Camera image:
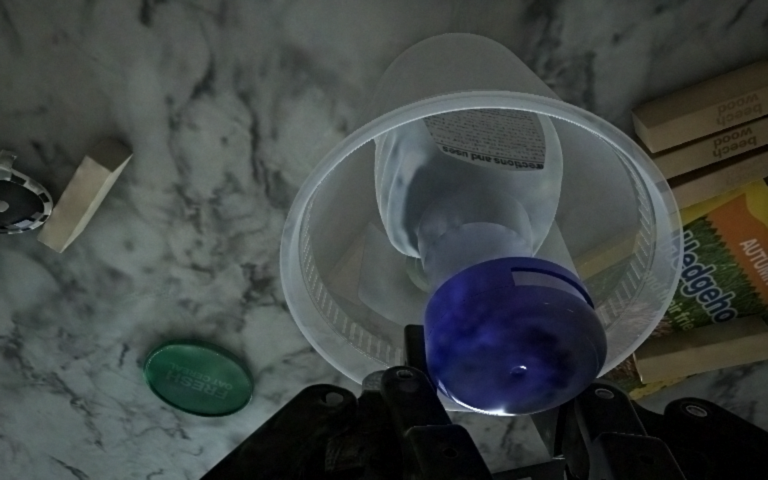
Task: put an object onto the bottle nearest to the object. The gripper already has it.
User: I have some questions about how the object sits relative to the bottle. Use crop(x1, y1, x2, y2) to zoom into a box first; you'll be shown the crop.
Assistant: crop(310, 140, 620, 450)
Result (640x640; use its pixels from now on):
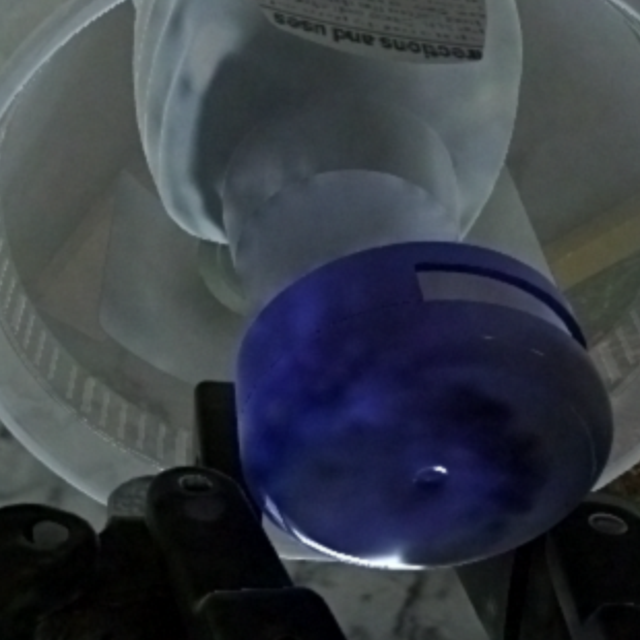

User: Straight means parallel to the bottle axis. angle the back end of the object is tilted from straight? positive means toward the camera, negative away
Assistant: -4°

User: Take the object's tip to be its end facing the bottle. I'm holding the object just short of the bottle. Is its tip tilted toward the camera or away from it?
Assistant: Toward the camera.

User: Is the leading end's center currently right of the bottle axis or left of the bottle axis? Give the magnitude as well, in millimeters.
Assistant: right, 5 mm

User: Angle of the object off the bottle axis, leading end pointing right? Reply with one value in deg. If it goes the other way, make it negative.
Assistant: -2

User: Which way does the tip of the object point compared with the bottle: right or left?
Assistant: Left

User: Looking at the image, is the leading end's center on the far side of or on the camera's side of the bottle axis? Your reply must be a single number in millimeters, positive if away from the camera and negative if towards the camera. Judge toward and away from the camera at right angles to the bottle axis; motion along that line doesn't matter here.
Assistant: 0
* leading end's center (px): (404, 370)
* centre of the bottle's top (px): (346, 263)
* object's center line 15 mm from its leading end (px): (429, 473)
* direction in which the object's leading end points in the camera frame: [0.01, -0.61, 0.79]
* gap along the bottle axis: 22 mm
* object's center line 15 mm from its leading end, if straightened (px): (422, 468)
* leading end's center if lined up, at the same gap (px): (362, 377)
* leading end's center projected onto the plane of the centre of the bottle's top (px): (382, 256)
